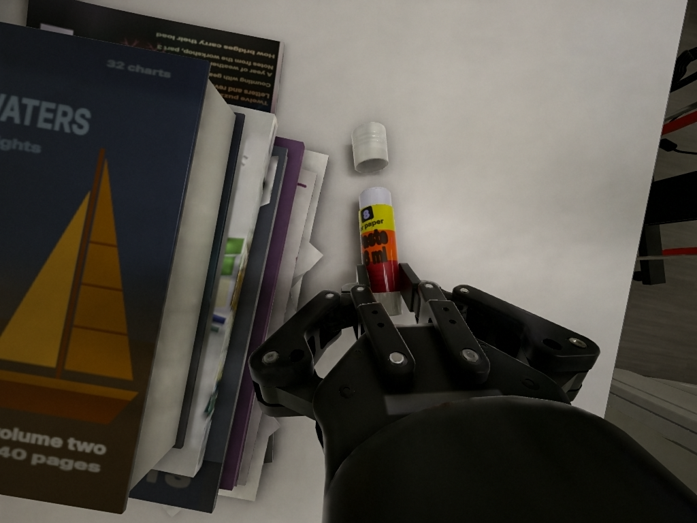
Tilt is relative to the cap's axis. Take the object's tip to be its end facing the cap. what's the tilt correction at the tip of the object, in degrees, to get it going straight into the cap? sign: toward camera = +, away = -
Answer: +8°
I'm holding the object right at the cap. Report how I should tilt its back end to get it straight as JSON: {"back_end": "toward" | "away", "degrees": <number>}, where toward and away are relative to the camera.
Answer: {"back_end": "away", "degrees": 8}
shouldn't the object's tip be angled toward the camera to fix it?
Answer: yes
